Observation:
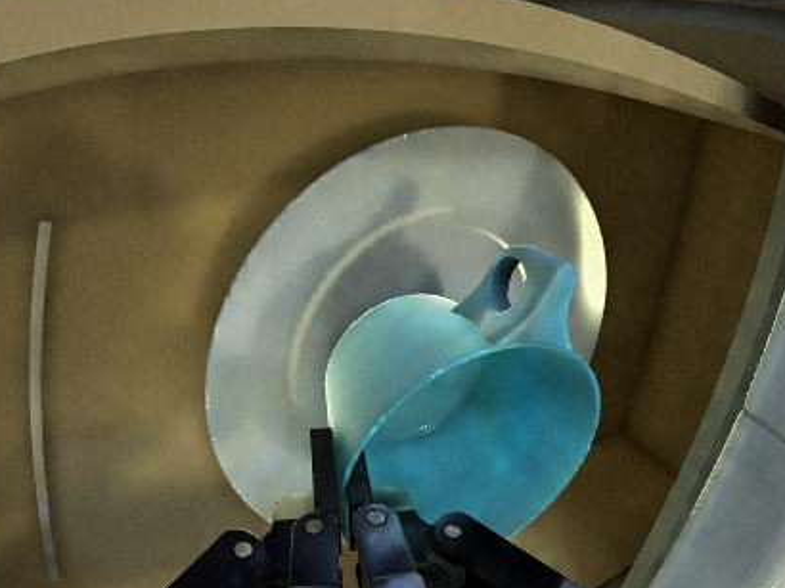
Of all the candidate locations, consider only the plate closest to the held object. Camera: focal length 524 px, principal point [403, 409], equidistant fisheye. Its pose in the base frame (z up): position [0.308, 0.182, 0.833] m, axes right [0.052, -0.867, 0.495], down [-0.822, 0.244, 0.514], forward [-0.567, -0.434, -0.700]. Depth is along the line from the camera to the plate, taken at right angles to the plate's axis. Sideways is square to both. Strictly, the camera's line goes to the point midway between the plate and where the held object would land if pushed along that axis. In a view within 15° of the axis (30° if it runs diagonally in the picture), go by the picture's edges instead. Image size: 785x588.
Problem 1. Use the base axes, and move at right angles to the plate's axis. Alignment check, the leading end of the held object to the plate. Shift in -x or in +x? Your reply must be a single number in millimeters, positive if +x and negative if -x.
-14.6
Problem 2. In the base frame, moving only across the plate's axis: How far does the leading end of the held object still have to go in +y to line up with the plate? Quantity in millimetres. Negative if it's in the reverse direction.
-24.5
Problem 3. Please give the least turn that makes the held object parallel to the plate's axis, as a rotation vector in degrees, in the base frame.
[6, 3, 0]
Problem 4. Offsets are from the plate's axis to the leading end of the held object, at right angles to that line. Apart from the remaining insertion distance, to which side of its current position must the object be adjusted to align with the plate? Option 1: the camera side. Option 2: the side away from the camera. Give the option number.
2
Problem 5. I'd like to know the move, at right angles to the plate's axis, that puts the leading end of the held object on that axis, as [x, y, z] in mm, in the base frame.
[-14.6, -24.5, 0.0]
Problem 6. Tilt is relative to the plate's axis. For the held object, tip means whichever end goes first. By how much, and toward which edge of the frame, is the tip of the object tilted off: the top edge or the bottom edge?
6° toward the top edge
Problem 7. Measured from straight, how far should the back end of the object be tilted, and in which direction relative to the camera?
2°, away from the camera
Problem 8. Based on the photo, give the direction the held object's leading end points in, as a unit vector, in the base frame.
[0.06, -0.10, -0.99]
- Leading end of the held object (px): [402, 367]
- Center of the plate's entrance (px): [442, 378]
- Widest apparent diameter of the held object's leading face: 162 px
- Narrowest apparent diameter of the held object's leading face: 122 px
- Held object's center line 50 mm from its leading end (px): [461, 443]
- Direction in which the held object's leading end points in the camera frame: [-0.40, -0.58, 0.71]
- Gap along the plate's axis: 5.5 mm
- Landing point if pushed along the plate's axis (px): [396, 361]
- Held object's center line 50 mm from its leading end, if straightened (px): [474, 433]
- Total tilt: 6°
